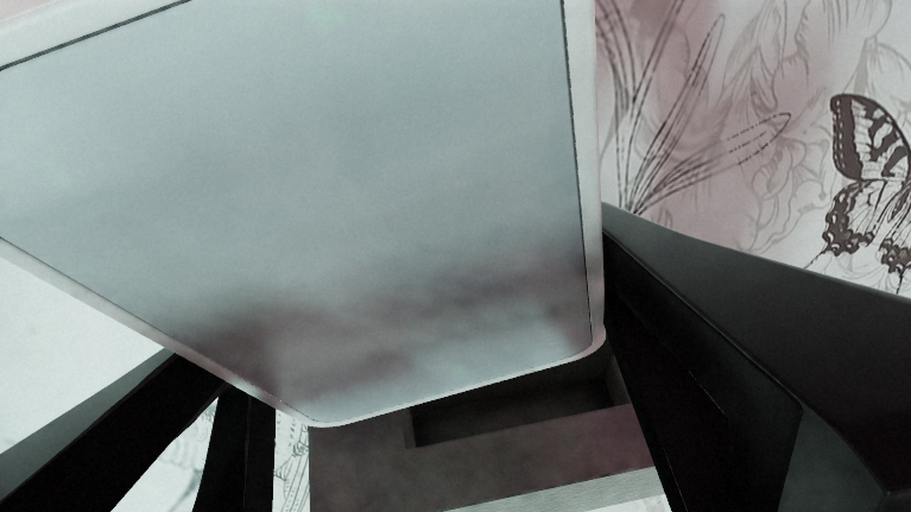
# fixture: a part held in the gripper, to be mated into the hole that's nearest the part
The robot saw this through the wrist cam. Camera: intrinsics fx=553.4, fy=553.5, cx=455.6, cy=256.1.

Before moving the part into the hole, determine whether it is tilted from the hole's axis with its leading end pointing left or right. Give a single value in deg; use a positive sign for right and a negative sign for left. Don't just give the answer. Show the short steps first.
Leading end at (449, 349)
50 mm back along its center line: (370, 232)
If it were straight, that would be at (425, 204)
The difference has a component of 54.9 px left
At about 6.34 px/mm, that's 54.9 / 6.34 = 8.7 mm
Its tail end leans asin(8.7 / 50) = 10° that way, so its leading end points right
So: 10
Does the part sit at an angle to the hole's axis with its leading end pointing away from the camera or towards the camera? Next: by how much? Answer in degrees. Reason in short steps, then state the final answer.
Leading end at (449, 349)
50 mm back along its center line: (370, 232)
If it were straight, that would be at (425, 204)
The difference has a component of 21.3 px towards the camera
At about 4.89 px/mm, that's 21.3 / 4.89 = 4.4 mm
Its tail end leans asin(4.4 / 50) = 5° that way, so its leading end points away from the camera
So: away, 5 degrees
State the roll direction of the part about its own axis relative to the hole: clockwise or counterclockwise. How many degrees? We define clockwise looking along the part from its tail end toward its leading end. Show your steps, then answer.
Across its leading end, its midline runs from (327, 384) to (576, 312)
Matched to the hole, that would run from (327, 384) to (576, 313)
So it's rolled about 0°
So: 0 degrees
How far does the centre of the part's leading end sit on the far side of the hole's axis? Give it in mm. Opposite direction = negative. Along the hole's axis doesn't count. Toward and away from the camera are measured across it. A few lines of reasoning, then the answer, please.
Leading end at (449, 349), hole at (519, 384)
Gap along the axis ≈ 30.8 mm
Pushed straight in, it lands at (457, 400)
Its miss has a component of 14.4 px towards the camera
Scale that way ≈ 3.44 px/mm
Offset = 14.4 / 3.44 = 4.2 mm
So: -4.2
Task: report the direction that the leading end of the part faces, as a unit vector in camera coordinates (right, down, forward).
[0.24, 0.50, 0.83]
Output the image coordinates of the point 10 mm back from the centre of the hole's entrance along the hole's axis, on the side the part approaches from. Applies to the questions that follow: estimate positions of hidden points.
(520, 368)
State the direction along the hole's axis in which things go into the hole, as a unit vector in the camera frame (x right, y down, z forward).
[0.07, 0.59, 0.80]
